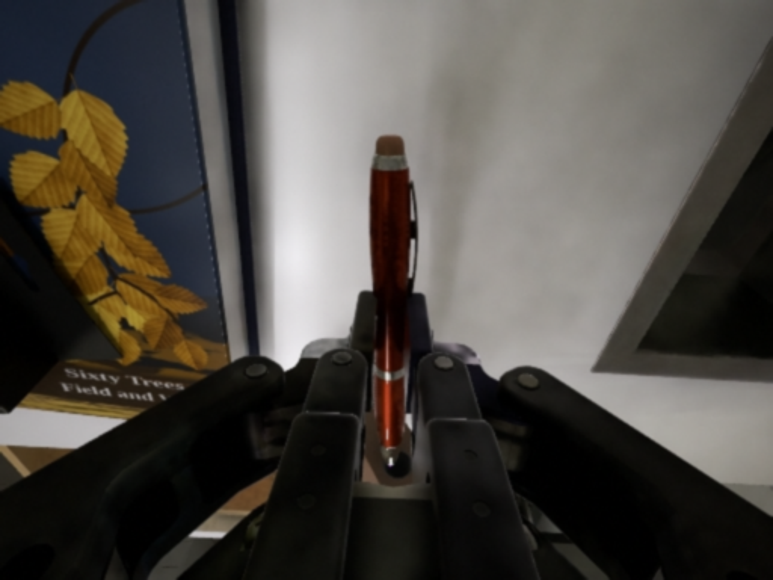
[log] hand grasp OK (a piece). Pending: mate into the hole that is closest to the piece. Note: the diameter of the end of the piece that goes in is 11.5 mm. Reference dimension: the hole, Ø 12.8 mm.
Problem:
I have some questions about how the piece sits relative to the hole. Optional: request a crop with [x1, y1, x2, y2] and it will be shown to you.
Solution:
[280, 350, 440, 510]
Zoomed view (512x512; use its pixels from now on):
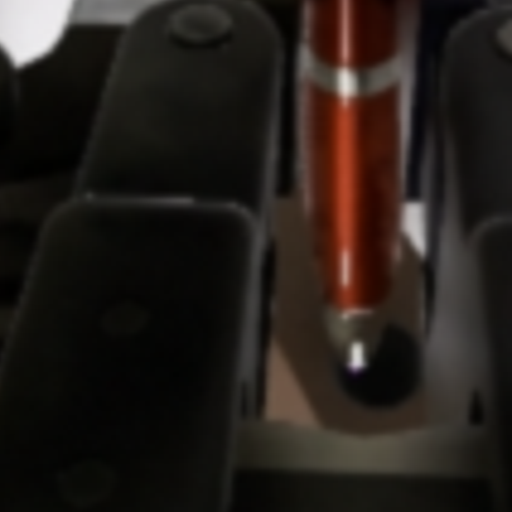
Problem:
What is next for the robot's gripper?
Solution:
Swing the piece's rear end 7° towards the camera, pivoting on its leading end. Shift the piece 0.003 m right and 0.002 m away from the camera. Then push it straight in.
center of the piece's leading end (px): (355, 357)
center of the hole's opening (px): (379, 363)
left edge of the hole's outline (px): (334, 361)
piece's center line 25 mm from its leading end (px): (354, 230)
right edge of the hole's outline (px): (424, 365)
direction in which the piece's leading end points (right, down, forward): [0.01, 0.87, 0.49]
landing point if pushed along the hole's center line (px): (355, 376)
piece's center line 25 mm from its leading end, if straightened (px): (357, 249)
